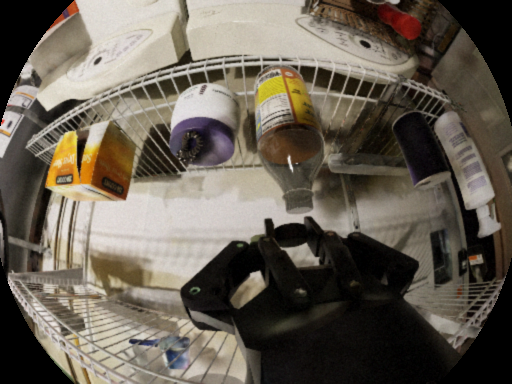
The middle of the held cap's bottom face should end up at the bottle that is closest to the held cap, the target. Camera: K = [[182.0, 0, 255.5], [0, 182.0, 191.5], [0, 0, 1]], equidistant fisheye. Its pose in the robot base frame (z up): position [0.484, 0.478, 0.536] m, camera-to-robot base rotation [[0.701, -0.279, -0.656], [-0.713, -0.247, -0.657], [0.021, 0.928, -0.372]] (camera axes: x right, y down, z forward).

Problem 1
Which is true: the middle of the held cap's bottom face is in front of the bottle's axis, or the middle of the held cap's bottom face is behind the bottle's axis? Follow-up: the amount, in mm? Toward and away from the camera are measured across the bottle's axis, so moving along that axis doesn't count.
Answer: Hard to tell from this view: probably between 4.0 mm behind and 18.0 mm behind. A closer look or another angle would help.
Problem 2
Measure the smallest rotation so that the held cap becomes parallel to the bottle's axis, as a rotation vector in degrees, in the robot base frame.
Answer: [8, -9, 0]
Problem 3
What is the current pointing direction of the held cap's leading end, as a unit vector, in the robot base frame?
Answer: [-0.16, -0.14, -0.98]
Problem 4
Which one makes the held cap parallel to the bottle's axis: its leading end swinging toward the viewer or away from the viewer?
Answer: toward
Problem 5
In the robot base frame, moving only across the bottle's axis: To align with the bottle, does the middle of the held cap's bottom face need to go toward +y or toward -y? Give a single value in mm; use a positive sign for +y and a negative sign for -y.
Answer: 0.0
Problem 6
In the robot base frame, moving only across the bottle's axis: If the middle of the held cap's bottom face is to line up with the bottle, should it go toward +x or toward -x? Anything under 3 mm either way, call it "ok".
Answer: +x
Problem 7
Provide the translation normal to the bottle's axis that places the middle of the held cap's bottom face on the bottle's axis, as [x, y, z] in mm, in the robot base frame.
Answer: [12.0, 0.0, 0.0]
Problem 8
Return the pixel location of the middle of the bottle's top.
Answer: (299, 211)
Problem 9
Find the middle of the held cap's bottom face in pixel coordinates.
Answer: (289, 229)
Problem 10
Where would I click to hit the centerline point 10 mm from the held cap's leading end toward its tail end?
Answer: (291, 240)
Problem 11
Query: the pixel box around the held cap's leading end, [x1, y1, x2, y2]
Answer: [273, 222, 306, 235]
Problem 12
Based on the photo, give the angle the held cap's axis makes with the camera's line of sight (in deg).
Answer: 69 deg
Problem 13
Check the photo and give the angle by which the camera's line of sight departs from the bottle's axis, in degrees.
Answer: 75 deg
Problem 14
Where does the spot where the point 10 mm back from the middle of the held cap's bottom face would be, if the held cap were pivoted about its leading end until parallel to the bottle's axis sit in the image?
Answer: (290, 240)
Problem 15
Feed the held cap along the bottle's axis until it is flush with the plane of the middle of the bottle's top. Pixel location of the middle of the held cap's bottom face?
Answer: (288, 214)
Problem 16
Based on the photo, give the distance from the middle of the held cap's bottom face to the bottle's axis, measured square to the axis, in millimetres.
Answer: 12.0 mm
